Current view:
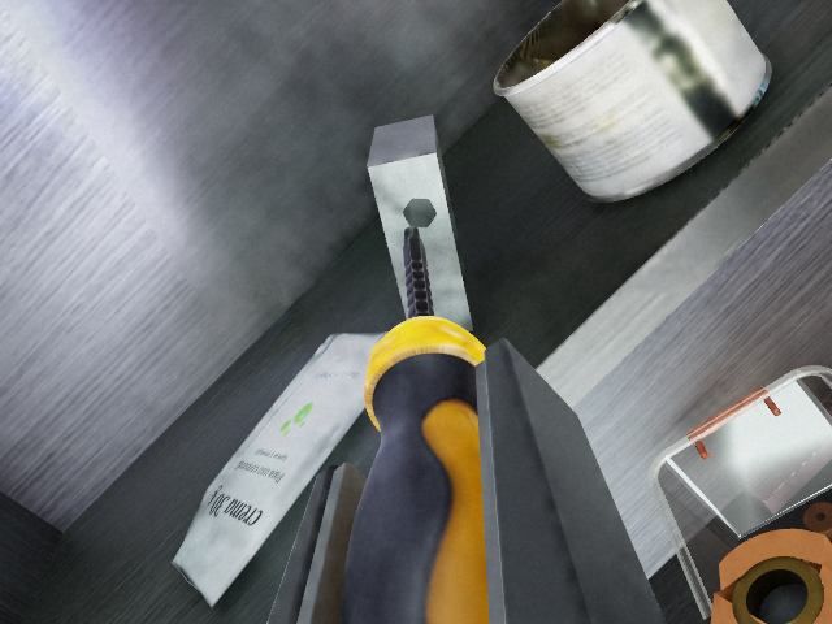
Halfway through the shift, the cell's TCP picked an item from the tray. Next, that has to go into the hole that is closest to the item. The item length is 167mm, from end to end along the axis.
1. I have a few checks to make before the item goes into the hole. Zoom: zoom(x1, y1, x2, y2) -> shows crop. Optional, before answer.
zoom(330, 170, 460, 300)
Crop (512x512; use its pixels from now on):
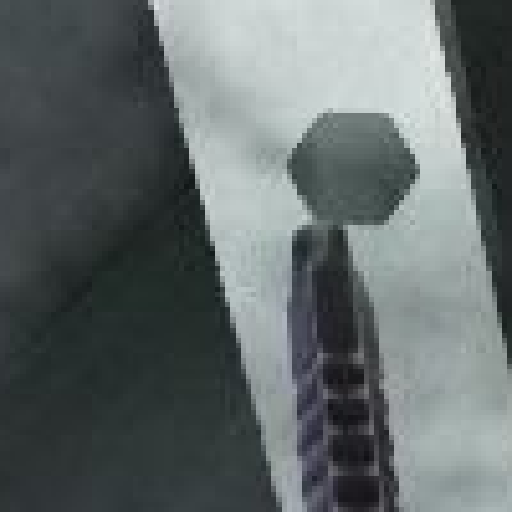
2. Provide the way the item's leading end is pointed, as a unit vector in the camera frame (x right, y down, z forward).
[-0.05, -0.52, 0.86]
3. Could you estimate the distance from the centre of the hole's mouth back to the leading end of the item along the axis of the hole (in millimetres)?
4.7
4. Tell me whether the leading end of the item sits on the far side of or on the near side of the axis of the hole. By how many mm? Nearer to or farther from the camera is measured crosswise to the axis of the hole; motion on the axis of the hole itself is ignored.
2.8 mm to the far side
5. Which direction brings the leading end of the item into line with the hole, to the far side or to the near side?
near side
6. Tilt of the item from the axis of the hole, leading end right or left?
left
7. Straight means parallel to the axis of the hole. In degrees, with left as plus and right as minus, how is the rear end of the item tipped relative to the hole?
-3°
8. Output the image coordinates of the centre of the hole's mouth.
[352, 168]
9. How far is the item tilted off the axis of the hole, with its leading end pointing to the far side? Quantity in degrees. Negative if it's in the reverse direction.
-4
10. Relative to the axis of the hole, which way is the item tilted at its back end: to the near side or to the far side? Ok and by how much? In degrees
4° to the far side
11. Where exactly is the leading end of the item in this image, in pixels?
[320, 226]
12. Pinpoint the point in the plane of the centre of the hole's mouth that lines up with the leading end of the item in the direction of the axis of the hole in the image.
[320, 204]
